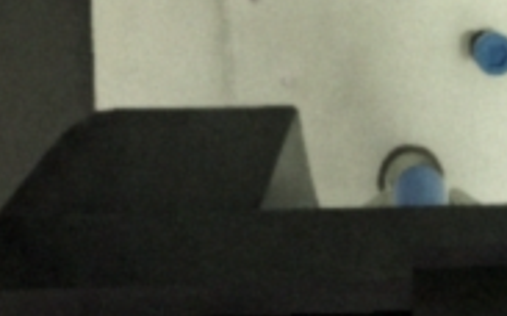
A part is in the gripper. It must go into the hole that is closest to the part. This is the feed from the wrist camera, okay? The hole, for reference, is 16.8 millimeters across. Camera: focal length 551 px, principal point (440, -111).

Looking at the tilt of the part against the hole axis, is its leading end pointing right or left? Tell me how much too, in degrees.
Right, 1°
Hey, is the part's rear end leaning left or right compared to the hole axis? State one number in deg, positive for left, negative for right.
1
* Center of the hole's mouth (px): (411, 180)
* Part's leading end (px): (419, 191)
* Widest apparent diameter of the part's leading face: 57 px
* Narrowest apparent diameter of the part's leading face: 52 px
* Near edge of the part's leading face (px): (419, 163)
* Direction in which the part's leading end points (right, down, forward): [-0.04, 0.18, 0.98]
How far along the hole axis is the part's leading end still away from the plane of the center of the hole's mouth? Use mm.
Can't tell exactly at this size: probably 7 to 29 mm. A closer look would help.
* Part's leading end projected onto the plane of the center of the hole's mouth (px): (419, 179)
